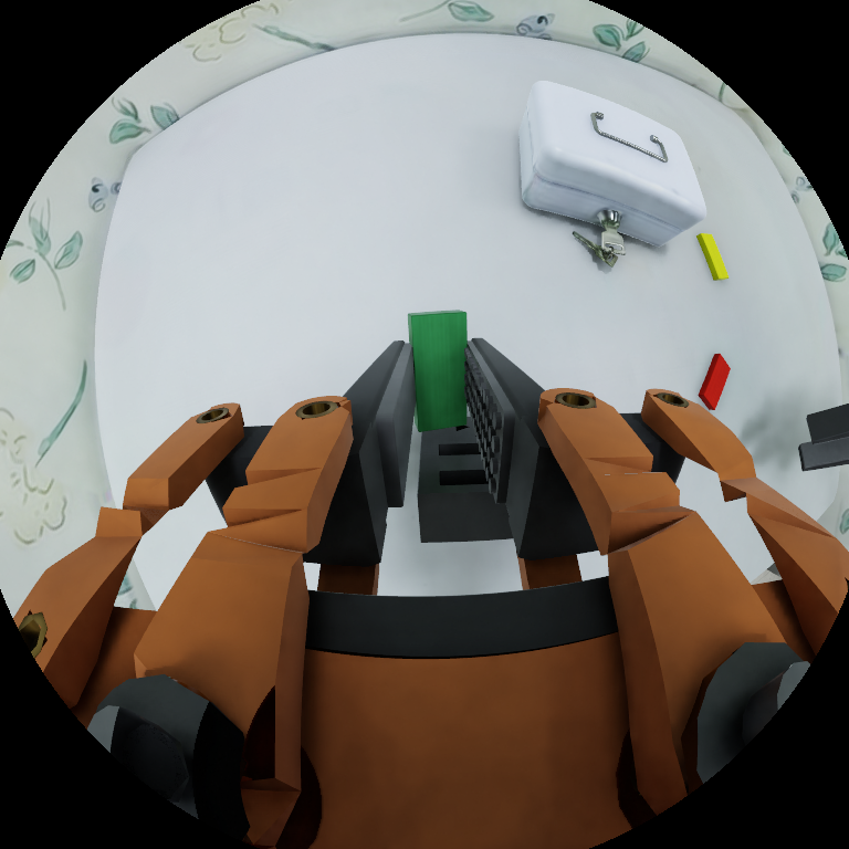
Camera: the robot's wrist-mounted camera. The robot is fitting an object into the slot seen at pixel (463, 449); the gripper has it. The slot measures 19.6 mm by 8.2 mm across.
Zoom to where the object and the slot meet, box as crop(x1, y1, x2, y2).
crop(320, 320, 540, 540)
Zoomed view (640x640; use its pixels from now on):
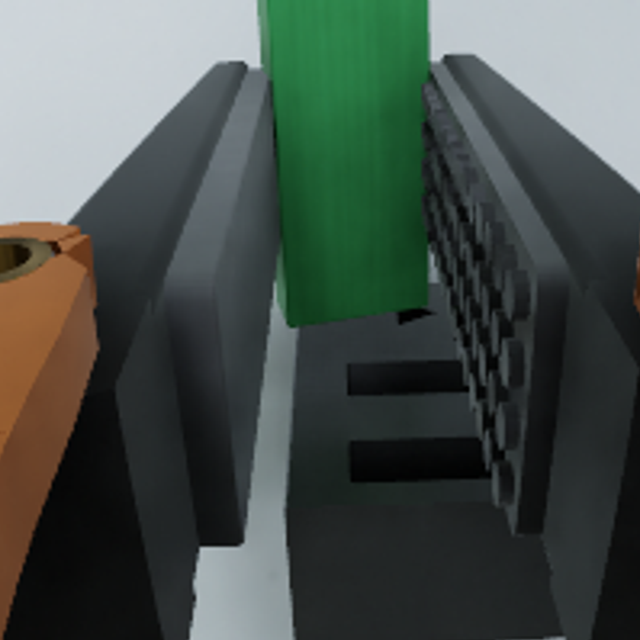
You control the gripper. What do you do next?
Twist the object 14.6 deg clockwise, as seen from its back end. Move the object 9.0 mm right and 3.2 mm toward the camera. Then guide it straight in.
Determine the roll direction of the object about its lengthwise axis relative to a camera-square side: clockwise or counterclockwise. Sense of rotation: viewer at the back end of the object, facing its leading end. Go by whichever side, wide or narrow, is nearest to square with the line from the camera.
Counterclockwise
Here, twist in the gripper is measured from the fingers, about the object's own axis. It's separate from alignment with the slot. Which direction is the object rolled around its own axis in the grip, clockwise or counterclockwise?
Counterclockwise
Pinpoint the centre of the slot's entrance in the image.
x=420, y=376
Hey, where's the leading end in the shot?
x=352, y=306
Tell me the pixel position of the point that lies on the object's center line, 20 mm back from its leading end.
x=348, y=161
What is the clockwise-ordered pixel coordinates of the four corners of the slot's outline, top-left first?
x=346, y=362, x=488, y=358, x=497, y=391, x=347, y=396
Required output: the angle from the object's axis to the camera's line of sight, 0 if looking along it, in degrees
62.1
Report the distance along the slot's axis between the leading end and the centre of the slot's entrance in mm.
8.9 mm
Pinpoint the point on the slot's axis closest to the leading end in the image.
x=421, y=318
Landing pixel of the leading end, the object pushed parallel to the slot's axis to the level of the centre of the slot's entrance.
x=353, y=363
